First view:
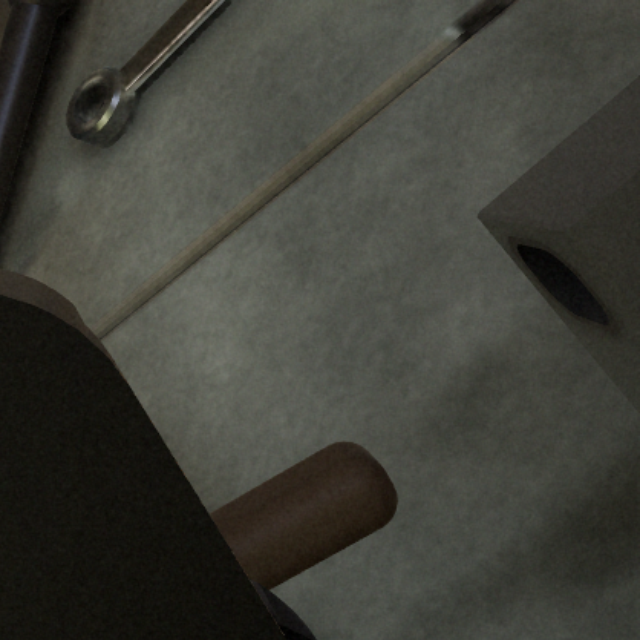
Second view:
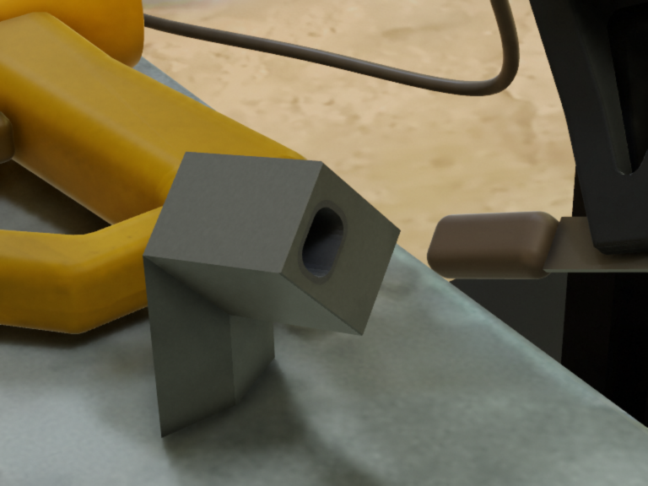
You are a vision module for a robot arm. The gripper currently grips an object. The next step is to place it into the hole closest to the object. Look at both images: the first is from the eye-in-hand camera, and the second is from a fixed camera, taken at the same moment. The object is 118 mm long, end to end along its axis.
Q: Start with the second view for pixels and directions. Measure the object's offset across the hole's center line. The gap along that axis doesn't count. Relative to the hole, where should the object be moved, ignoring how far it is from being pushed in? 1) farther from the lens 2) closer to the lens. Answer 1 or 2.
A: 2

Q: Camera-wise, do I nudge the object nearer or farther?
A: nearer

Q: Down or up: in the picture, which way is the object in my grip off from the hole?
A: up

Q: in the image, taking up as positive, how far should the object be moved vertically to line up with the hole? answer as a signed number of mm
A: -2 mm

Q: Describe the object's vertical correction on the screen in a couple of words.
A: Move it down

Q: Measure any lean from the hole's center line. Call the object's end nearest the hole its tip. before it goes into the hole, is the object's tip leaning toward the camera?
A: no

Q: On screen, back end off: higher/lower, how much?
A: Higher, 4.9°
